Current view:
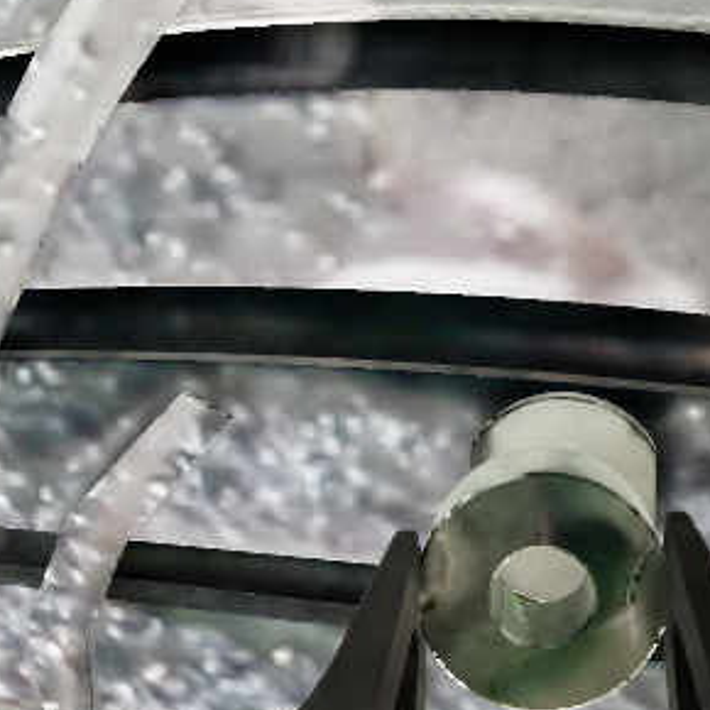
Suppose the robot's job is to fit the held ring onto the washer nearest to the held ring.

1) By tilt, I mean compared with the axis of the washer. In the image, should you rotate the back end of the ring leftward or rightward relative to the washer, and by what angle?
Leftward, 5.3°
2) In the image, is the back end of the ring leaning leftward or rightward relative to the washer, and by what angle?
Rightward, 5.3°
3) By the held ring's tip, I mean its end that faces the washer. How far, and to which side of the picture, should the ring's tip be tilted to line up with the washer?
5.3° to the right
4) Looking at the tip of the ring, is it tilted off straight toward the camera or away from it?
Away
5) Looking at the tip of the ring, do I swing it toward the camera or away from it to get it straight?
Toward
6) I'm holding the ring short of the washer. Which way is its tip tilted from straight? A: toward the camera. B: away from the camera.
B
